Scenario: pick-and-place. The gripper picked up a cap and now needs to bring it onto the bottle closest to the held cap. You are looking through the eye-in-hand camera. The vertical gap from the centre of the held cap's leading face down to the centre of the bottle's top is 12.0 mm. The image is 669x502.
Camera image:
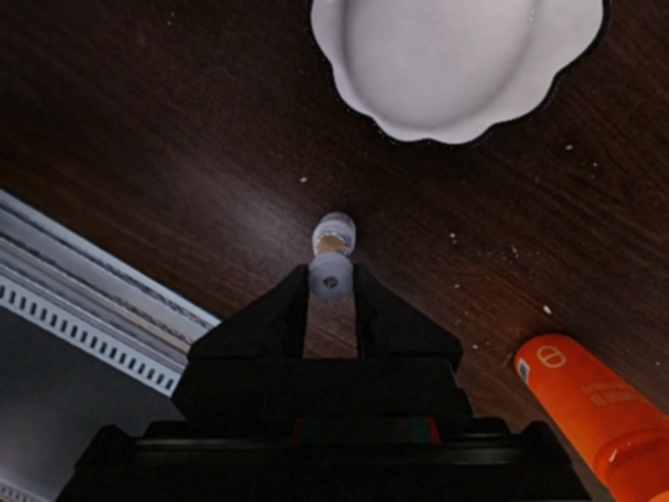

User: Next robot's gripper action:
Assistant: Tilt the cap's rear end 6.6° to the left and 2.8° toward the viewer, pivoting on its leading end. Move the cap 4.0 mm to the left and 9.1 mm toward the viewer. Then slide it straight on.
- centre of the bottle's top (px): (330, 249)
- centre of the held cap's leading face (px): (331, 271)
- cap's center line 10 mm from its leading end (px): (330, 280)
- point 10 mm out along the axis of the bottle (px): (328, 254)
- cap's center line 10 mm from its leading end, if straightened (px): (329, 279)
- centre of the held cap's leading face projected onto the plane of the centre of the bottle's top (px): (333, 264)
